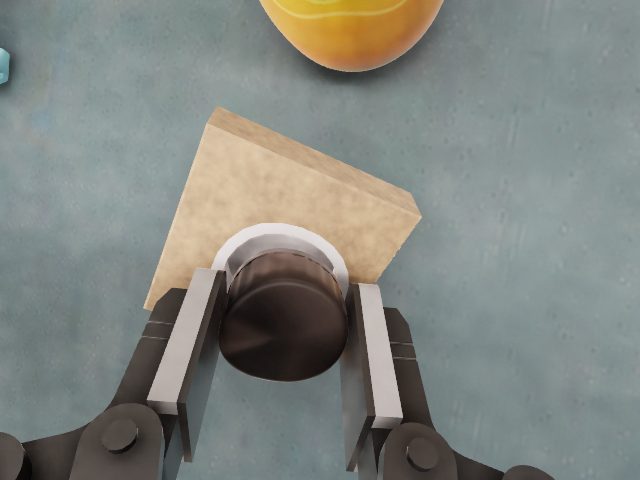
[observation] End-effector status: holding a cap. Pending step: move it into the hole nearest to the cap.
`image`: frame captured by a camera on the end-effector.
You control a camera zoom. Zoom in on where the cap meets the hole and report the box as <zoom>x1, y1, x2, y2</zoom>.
<zoom>210, 190, 420, 400</zoom>
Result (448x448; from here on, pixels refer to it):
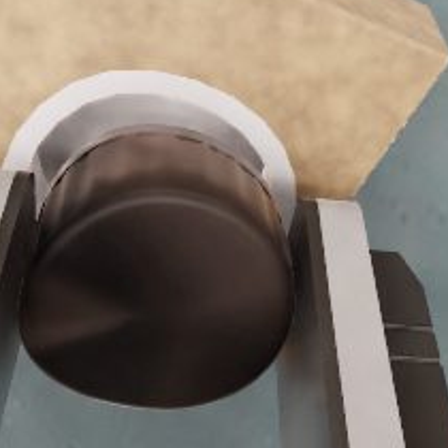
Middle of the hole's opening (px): (146, 200)
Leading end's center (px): (158, 235)
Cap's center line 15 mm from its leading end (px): (155, 305)
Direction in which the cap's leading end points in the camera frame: [-0.06, -0.38, 0.92]
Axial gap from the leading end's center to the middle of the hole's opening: 6.1 mm
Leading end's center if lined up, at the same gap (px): (144, 231)
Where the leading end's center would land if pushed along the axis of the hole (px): (159, 204)
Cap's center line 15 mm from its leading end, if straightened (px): (153, 325)
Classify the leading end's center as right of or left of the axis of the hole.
Right
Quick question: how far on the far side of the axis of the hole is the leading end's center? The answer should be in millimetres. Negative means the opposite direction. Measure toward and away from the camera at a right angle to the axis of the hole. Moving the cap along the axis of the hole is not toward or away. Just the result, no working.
0.6
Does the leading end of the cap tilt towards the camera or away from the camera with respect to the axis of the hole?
Away
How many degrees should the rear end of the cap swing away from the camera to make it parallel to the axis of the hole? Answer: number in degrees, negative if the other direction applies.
11
